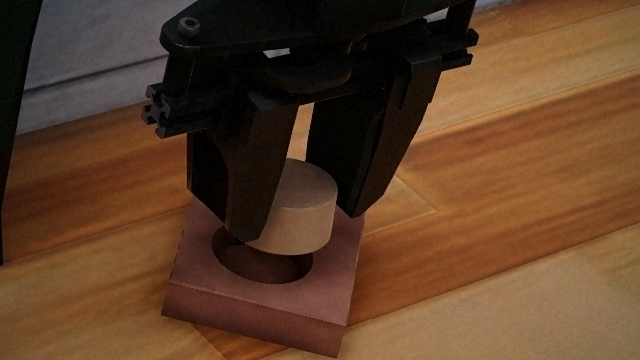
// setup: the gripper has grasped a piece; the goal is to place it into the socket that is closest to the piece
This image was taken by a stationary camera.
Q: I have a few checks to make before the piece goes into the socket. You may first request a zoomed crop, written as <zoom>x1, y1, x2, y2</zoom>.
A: <zoom>150, 90, 380, 320</zoom>
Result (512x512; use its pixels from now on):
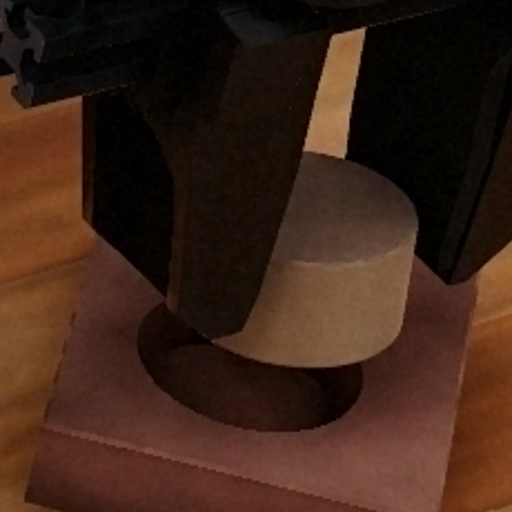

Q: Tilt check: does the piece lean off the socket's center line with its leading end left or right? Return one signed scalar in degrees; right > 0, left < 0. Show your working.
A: Leading end at (289, 309)
10 mm back along its center line: (300, 237)
If it were straight, that would be at (306, 242)
The difference has a component of 7.7 px left
At about 8.5 px/mm, that's 7.7 / 8.5 = 0.9 mm
Its tail end leans asin(0.9 / 10) = 5° that way, so its leading end points right
So: 5

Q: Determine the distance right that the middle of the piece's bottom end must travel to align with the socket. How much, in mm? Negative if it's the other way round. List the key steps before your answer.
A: Leading end at (289, 309), socket at (250, 359)
Gap along the axis ≈ 8.3 mm
Pushed straight in, it lands at (274, 364)
Its miss has a component of 24.9 px right
Scale that way ≈ 8.38 px/mm
Offset = 24.9 / 8.38 = 3.0 mm
So: -3.0

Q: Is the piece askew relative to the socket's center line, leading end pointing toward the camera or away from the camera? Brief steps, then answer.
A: If it were straight, the piece would be seen about 55° from end-on
It's seen about 59° from end-on
Its tail end leans 59 - 55 = 4° away from the camera, so its leading end points toward the camera
So: toward
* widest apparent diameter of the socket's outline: 231 px
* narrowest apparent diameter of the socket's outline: 136 px
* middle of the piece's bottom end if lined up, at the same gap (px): (264, 304)
